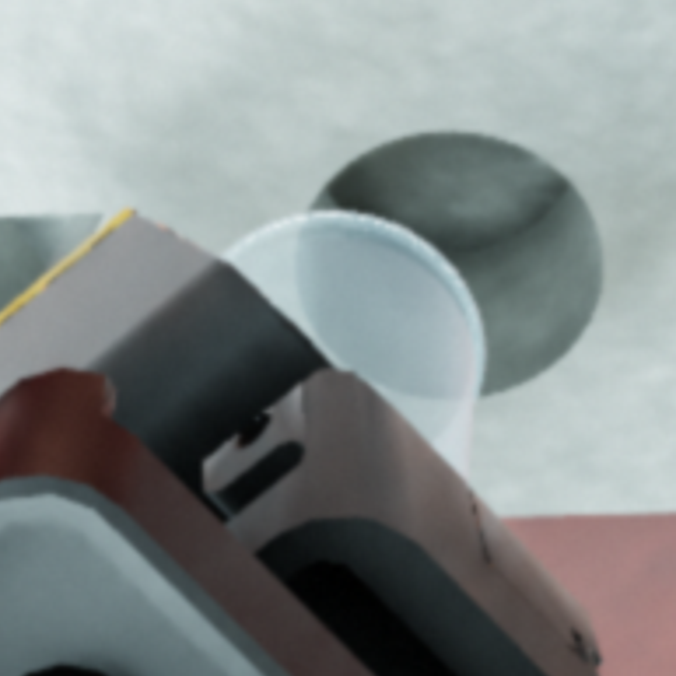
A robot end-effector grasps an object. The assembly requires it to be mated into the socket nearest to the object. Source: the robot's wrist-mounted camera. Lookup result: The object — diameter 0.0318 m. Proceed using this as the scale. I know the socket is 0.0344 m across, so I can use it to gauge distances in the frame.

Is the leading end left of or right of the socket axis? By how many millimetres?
left, 12 mm

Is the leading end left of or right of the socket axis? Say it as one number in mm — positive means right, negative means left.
-12

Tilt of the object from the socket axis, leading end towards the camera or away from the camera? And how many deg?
away, 8°

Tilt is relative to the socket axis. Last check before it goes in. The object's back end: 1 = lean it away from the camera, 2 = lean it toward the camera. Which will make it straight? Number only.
1

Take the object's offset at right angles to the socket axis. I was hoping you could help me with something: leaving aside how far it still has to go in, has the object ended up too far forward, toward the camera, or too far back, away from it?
back

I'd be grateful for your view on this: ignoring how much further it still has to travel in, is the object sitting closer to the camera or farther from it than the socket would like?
farther

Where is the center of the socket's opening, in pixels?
(448, 269)

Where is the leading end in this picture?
(332, 351)

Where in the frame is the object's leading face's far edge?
(330, 489)

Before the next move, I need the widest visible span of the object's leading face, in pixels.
303 px

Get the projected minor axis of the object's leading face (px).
279 px

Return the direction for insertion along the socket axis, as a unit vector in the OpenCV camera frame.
[0.03, -0.38, 0.92]

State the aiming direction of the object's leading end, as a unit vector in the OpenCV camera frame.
[0.03, -0.24, 0.97]

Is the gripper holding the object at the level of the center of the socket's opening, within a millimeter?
no

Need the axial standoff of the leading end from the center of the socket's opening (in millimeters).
16 mm

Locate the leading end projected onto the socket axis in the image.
(450, 346)

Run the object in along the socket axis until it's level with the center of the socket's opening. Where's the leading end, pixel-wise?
(338, 274)
